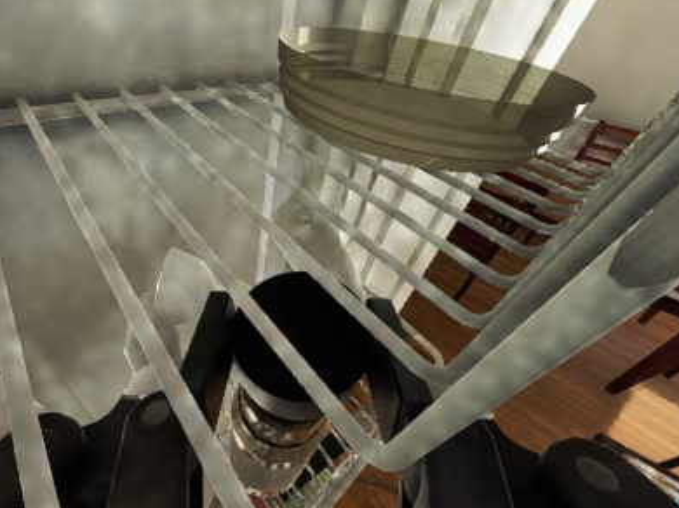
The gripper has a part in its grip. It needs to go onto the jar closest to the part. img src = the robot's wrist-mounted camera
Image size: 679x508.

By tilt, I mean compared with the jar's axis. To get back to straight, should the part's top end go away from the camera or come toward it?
Away
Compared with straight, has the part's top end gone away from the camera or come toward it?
Toward
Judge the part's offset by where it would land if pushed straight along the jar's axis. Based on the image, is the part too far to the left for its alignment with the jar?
No
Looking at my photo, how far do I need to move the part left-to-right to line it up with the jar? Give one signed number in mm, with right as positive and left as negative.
-1.1 mm
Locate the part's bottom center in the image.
[298, 351]
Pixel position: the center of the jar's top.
[287, 379]
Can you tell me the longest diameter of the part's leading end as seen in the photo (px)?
127 px
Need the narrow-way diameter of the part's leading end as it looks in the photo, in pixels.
121 px
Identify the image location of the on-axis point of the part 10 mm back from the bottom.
[299, 338]
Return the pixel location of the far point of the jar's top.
[299, 340]
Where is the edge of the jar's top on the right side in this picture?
[334, 395]
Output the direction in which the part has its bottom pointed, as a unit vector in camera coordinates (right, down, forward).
[0.02, 0.69, 0.72]
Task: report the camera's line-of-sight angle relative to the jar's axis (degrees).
26°
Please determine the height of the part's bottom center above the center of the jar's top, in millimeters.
26.5 mm
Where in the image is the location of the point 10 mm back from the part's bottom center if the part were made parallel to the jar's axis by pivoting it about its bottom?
[303, 335]
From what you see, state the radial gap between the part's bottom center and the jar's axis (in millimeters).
2.0 mm
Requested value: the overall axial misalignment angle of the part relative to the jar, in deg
9°
